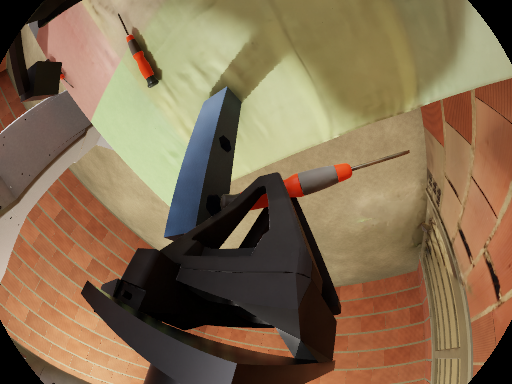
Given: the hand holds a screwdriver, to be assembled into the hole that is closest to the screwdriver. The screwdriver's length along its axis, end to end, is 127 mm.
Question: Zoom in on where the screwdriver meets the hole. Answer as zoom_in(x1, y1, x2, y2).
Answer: zoom_in(180, 130, 320, 270)
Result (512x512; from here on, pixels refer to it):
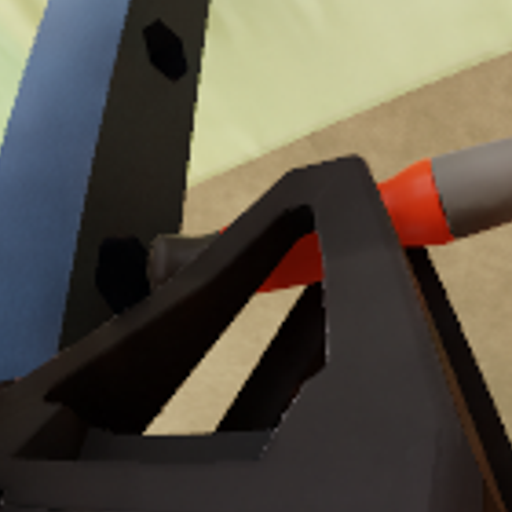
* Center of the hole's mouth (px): (129, 278)
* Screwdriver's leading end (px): (163, 281)
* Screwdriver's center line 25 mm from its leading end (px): (286, 245)
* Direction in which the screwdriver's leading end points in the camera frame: [-0.91, 0.28, 0.31]
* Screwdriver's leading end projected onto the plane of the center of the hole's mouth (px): (133, 290)

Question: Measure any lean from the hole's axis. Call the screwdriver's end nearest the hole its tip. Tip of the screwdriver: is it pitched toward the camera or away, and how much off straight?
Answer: Toward, 12°

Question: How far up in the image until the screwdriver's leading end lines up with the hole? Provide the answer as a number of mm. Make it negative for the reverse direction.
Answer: 2.3

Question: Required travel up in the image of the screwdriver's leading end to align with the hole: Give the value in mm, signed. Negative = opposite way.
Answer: 2.3
